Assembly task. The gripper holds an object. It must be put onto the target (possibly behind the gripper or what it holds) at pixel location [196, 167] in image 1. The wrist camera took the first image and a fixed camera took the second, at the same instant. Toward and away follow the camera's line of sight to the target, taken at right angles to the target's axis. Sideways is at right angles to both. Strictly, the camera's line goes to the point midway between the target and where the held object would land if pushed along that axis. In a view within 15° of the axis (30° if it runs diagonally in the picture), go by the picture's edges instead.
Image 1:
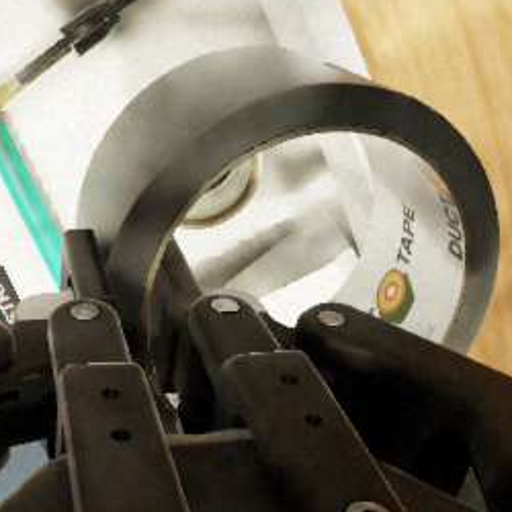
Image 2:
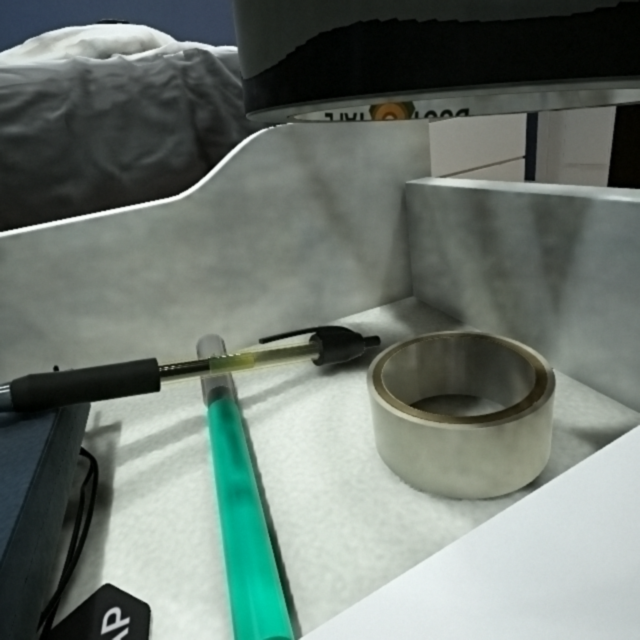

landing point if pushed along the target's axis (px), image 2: (469, 355)
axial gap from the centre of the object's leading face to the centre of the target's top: 63 mm
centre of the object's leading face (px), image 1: (250, 220)
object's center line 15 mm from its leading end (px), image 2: (470, 34)
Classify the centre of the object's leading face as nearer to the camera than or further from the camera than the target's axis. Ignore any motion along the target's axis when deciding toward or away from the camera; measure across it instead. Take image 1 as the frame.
nearer
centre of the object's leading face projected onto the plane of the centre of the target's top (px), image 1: (212, 149)
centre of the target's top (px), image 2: (454, 369)
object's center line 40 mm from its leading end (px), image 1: (303, 286)
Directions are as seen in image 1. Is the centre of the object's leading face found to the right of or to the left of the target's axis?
right
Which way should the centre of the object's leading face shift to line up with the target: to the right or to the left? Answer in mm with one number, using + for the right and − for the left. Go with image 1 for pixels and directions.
-8
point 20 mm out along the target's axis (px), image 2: (451, 302)
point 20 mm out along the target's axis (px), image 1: (205, 188)
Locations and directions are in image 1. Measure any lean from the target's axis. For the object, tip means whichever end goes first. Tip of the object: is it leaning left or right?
Left.
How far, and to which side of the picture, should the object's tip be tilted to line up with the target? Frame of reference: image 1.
6° to the right
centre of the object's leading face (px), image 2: (464, 113)
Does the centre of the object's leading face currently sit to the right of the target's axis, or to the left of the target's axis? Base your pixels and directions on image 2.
right
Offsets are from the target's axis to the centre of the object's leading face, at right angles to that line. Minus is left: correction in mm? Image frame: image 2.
-4 mm
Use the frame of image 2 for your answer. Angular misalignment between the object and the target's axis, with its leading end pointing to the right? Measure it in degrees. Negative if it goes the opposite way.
-6
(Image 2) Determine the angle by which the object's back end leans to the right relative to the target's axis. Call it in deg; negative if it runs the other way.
+6
